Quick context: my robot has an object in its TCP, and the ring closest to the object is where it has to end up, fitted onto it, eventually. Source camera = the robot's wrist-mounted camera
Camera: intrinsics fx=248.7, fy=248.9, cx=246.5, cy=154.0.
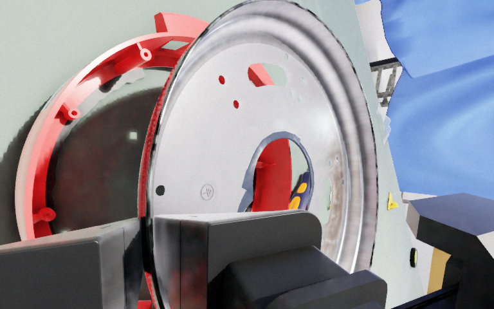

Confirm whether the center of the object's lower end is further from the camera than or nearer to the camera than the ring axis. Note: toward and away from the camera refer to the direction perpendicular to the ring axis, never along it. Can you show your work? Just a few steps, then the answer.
Leading end at (270, 182), ring at (216, 176)
Gap along the axis ≈ 39.1 mm
Pushed straight on, it lands at (232, 178)
Its miss has a component of 15.7 px further from the camera
Scale that way ≈ 0.9 px/mm
Offset = 15.7 / 0.9 = 17.4 mm
So: Further
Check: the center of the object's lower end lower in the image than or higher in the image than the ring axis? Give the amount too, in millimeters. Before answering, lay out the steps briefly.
Leading end at (270, 182), ring at (216, 176)
Gap along the axis ≈ 39.1 mm
Pushed straight on, it lands at (232, 178)
Its miss has a component of 0.2 px toward the bottom of the picture
Scale that way ≈ 1.24 px/mm
Offset = 0.2 / 1.24 = 0.2 mm
So: 0.2 mm lower
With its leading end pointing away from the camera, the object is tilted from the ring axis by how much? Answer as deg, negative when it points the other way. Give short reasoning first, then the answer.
If it were straight, the object would be seen about 54° from end-on
It's seen about 51° from end-on
Its rear end leans 54 - 51 = 3° nearer to the camera, so its leading end points further from the camera
So: 3
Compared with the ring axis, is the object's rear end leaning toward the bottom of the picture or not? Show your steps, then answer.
Leading end at (270, 182)
30 mm back along its center line: (306, 184)
If it were straight, that would be at (307, 186)
The difference has a component of 2.1 px toward the top of the picture
At about 1.55 px/mm, that's 2.1 / 1.55 = 1.4 mm
Its rear end leans asin(1.4 / 30) = 3° that way, so its leading end points toward the bottom of the picture
So: No
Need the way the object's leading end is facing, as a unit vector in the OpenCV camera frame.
[-0.71, 0.05, 0.70]
